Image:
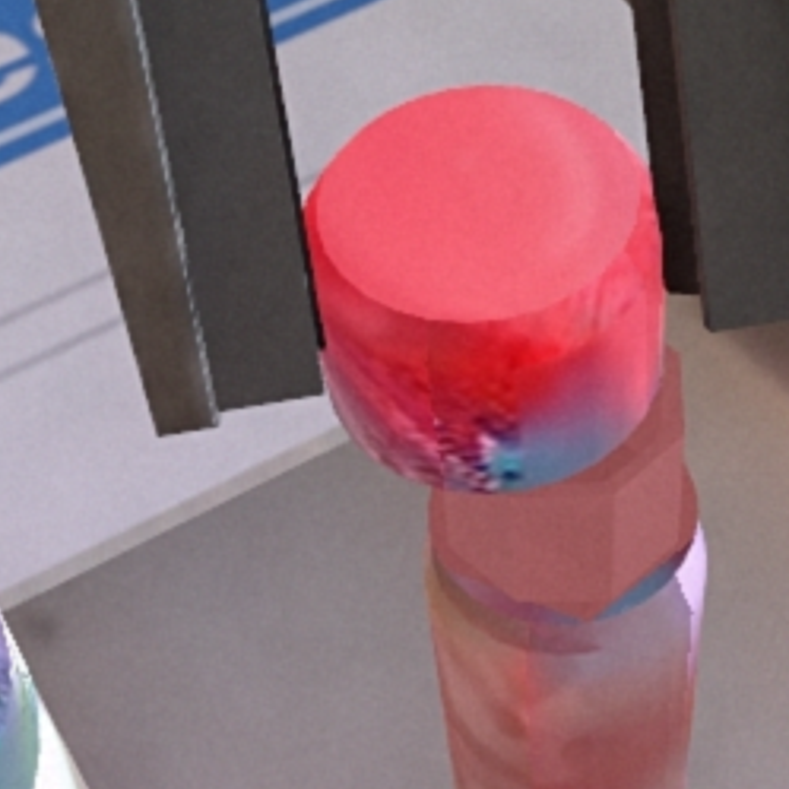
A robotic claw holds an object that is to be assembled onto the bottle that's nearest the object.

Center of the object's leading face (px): [493, 359]
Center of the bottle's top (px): [559, 396]
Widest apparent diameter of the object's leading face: 338 px
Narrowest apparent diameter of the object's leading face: 260 px
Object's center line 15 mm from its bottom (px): [481, 237]
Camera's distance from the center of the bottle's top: 16.8 cm
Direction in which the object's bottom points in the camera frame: [0.09, 0.54, 0.83]

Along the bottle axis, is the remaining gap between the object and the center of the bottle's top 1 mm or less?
No
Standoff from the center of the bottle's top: 8.8 mm
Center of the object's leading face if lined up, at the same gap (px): [557, 333]
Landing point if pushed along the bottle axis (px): [498, 421]

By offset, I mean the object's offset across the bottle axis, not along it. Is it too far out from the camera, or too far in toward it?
Too far in toward the camera, 2.4 mm.

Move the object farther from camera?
Yes

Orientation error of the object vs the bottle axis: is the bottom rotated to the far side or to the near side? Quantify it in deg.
0.4 degrees to the near side
